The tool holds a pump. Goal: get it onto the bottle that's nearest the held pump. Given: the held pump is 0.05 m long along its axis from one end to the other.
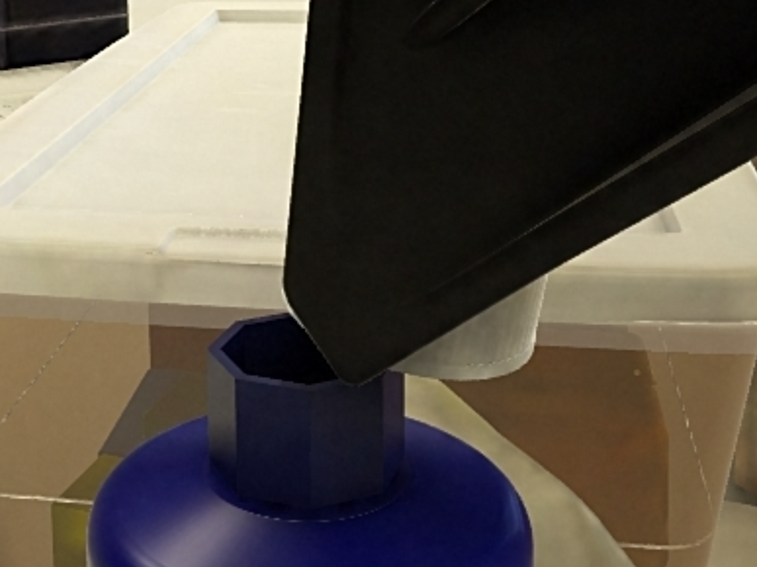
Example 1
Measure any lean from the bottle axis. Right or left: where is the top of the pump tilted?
right
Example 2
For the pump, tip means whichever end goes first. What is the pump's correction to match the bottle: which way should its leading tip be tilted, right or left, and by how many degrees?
Right, 10.7 degrees
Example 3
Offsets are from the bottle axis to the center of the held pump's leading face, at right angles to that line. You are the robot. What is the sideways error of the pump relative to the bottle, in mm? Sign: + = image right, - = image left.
+11 mm
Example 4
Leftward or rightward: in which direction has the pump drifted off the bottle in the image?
Rightward
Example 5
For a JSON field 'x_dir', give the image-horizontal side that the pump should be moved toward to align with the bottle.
left
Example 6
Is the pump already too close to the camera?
Yes
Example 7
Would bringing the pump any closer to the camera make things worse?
Yes
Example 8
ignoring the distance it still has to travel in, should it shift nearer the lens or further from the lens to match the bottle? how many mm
further from the lens, 2 mm
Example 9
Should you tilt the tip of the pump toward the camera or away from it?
toward
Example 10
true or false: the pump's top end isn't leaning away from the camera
true
